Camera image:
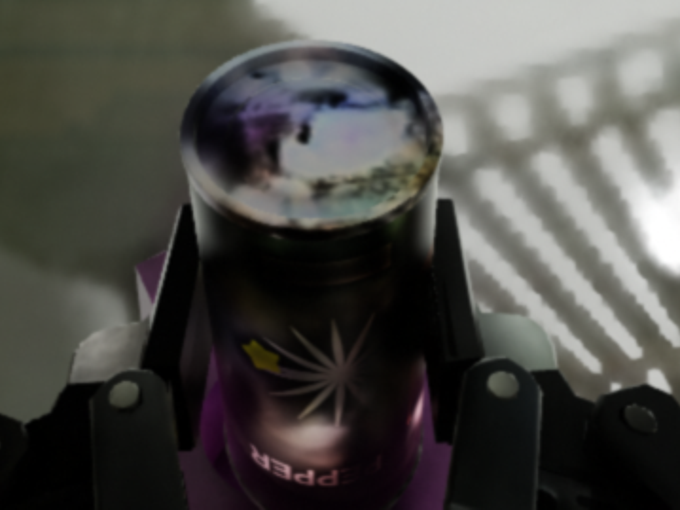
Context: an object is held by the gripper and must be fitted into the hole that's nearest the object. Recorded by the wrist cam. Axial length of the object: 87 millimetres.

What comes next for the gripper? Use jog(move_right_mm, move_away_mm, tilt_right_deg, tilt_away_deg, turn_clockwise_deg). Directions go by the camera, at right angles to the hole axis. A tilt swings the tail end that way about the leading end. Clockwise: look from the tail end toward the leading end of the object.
jog(-5.8, 7.2, 1, 14, 0)

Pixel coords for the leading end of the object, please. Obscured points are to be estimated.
[323, 423]

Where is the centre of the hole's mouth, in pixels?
[297, 416]

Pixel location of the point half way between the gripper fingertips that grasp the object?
[318, 230]

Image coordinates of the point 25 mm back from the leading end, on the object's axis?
[320, 354]

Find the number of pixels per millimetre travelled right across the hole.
4.5

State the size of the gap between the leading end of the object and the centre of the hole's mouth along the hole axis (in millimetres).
5.3

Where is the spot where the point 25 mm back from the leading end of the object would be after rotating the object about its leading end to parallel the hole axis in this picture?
[321, 330]

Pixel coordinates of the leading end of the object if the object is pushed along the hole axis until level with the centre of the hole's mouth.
[324, 442]

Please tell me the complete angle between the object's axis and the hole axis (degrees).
13.6

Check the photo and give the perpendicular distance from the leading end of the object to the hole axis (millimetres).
9.3
